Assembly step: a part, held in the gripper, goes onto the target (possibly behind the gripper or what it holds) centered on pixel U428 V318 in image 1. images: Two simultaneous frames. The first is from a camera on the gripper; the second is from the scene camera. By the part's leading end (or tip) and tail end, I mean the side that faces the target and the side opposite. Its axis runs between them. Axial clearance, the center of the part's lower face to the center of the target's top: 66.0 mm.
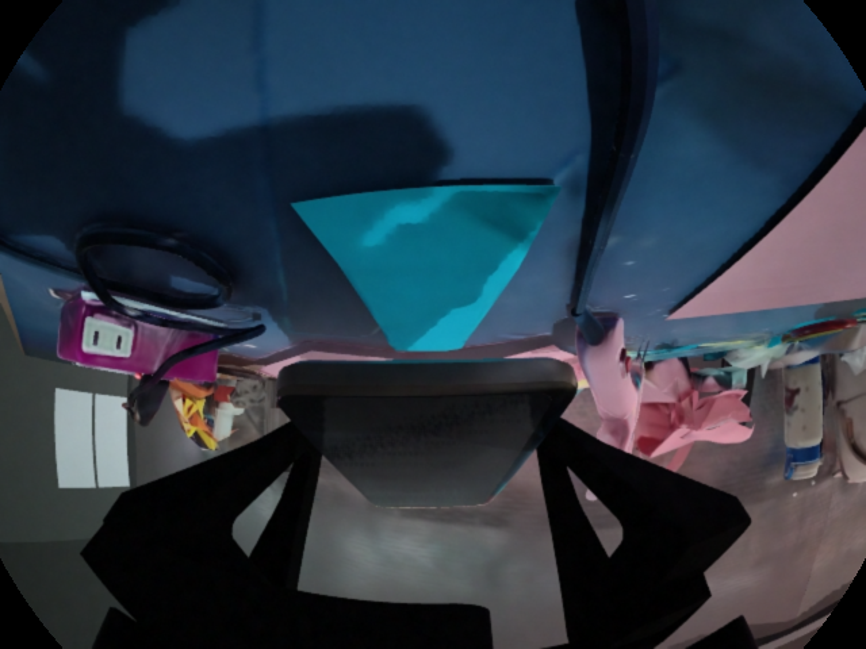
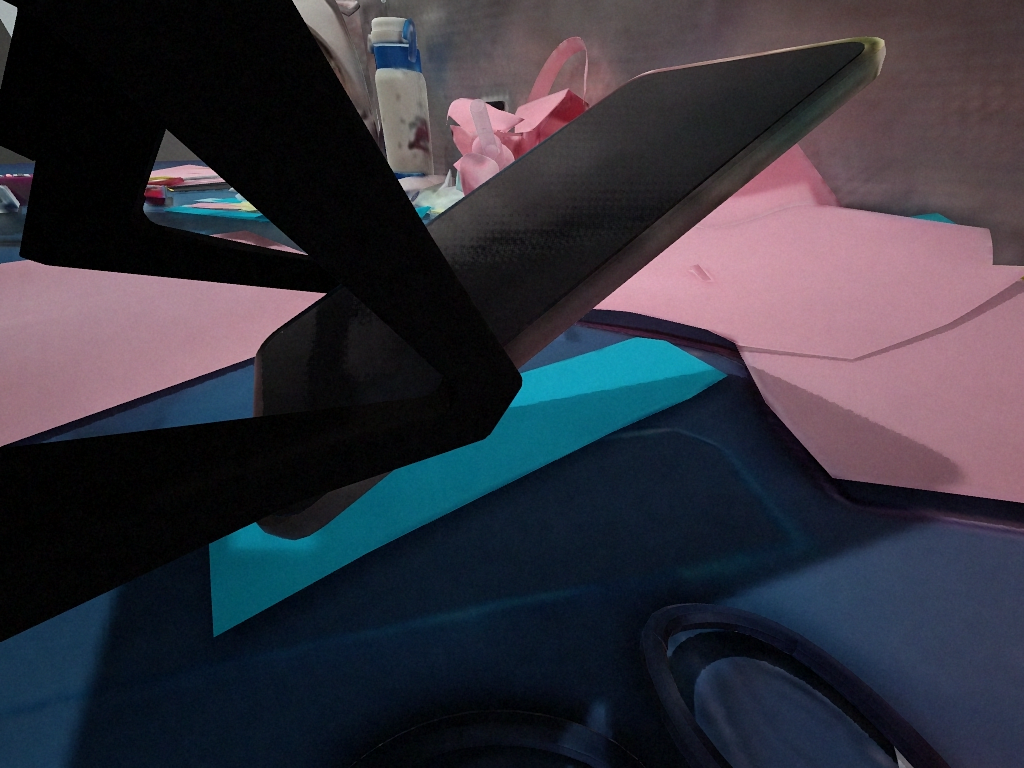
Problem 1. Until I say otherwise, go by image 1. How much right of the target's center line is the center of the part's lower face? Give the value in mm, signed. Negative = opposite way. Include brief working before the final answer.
Leading end at (429, 461), target at (428, 318)
Gap along the axis ≈ 66.0 mm
Pushed straight on, it lands at (428, 318)
Its miss has a component of 0.3 px left
Scale that way ≈ 2.14 px/mm
Offset = 0.3 / 2.14 = 0.1 mm
Answer: -0.1
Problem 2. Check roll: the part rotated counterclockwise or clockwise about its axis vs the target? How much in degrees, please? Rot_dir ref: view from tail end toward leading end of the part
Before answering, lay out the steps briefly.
Across its leading end, its midline runs from (346, 460) to (513, 457)
Matched to the target, that would run from (346, 460) to (513, 457)
So it's rolled about 0°
Answer: 0°
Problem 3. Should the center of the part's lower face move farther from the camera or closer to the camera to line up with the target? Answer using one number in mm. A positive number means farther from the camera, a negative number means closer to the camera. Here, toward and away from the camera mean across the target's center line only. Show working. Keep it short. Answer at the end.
Image 1: leading end at (429, 461), target at (428, 318)
Image 2: leading end at (534, 240), target at (524, 414)
Let g be the gap along the axis, d the offset away from image 1's camera, and s the offset to the right in image 1
s ≈ -0.1 mm
In image 1 it looks 64.0 mm out along the axis: 0.97 g + 0.24 d = 64.0
In image 2 it looks -0.1 mm across the axis (right is positive): 0.81 d - 0.58 s = -0.1
Solving: g = 66.0 mm, d = -0.2 mm
Answer: +0.2
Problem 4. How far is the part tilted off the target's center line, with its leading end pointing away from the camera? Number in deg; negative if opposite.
+27
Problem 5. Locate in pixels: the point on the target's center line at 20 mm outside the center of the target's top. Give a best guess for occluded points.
(429, 361)
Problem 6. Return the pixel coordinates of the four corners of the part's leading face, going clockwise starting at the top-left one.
(273, 356), (580, 350), (487, 493), (375, 495)
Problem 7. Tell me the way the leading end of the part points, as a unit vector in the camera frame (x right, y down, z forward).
[-0.02, -0.77, 0.64]
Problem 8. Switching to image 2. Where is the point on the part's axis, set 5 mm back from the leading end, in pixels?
(528, 224)
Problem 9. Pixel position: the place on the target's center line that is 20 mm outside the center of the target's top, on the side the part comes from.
(526, 372)
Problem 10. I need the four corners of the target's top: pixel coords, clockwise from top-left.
(213, 470), (644, 330), (734, 375), (193, 645)
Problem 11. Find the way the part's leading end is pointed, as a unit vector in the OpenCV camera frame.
[0.37, 0.60, 0.71]
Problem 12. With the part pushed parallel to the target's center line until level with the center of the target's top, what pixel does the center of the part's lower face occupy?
(523, 414)
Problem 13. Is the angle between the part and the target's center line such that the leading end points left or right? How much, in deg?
right, 22°
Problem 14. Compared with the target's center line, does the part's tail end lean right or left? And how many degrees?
left, 22°
